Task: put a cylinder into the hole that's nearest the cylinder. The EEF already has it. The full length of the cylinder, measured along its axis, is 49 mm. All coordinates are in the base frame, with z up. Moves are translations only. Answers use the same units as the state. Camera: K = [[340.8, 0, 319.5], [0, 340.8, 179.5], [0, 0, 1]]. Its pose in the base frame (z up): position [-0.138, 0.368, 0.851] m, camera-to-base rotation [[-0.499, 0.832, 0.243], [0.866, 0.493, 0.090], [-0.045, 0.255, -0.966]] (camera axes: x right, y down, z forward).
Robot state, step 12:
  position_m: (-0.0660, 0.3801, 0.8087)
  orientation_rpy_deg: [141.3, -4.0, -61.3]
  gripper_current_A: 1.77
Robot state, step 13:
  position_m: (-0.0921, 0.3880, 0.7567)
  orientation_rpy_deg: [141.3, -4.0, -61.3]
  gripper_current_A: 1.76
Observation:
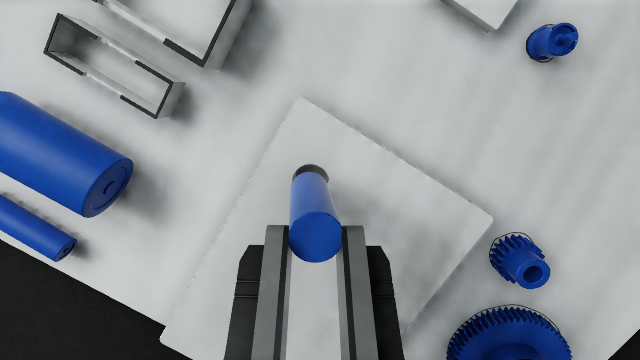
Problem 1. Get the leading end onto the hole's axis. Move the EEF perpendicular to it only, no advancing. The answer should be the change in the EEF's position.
(0.0001, -0.0001, 0.0000)

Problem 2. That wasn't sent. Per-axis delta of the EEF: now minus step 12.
(-0.0261, 0.0079, -0.0520)

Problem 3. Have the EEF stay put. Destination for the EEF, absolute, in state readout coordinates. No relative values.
(-0.0921, 0.3880, 0.7567)

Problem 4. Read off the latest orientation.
[141.3, -4.0, -61.3]
